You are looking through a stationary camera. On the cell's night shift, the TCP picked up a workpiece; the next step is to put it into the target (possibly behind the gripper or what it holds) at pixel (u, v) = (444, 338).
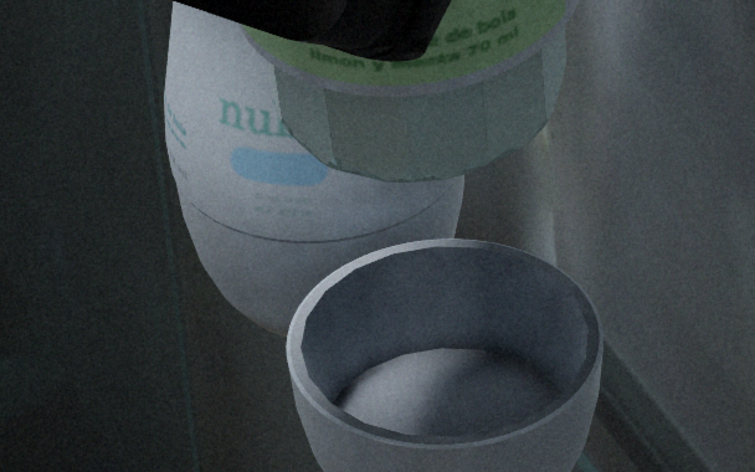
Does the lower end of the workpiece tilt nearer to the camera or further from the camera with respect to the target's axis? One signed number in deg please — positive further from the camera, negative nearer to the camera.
4.3

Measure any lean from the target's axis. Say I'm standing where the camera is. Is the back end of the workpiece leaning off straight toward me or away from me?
Toward

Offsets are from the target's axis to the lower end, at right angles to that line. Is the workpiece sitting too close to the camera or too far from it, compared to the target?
Too far

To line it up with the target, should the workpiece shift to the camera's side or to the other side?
the camera's side

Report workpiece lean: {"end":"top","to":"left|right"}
{"end":"top","to":"left"}

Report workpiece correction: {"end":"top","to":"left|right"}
{"end":"top","to":"right"}
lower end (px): (418, 84)
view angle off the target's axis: 48.6°
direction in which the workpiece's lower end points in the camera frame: [0.09, 0.72, 0.69]
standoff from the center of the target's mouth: 52 mm
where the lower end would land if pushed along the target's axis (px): (431, 334)
